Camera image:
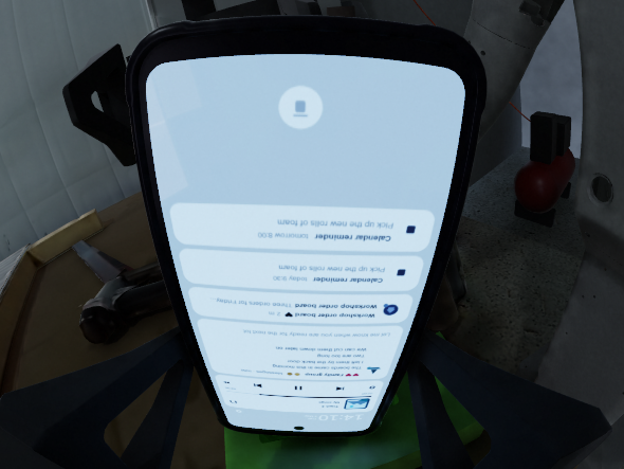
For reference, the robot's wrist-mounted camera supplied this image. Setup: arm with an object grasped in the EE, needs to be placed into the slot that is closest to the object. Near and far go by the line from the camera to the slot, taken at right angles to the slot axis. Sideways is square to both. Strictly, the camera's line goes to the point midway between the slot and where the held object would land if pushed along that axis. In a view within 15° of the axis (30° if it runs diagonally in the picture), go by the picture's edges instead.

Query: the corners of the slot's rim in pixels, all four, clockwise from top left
[257, 424], [391, 384], [400, 402], [260, 444]
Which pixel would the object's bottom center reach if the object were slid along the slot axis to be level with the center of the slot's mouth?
[304, 435]
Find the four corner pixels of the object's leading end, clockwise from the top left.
[238, 415], [361, 419], [363, 437], [234, 433]
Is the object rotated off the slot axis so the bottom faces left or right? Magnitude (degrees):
left, 13°
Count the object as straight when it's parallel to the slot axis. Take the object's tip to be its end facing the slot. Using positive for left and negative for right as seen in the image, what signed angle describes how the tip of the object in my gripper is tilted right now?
13°
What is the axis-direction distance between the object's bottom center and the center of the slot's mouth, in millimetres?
10.5 mm
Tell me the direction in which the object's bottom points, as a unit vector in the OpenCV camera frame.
[-0.02, 0.89, 0.45]
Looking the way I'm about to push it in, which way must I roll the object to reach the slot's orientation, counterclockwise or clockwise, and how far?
Counterclockwise, 13°.
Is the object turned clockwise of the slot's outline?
Yes.
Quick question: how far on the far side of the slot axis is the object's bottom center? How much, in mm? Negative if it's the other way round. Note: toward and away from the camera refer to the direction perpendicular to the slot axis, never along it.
-3.2
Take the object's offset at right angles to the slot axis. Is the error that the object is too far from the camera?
No
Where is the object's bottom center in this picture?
[299, 429]
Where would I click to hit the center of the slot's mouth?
[327, 417]
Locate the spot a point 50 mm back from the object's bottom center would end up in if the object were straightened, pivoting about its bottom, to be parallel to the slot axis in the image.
[268, 384]
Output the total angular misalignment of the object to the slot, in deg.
15°
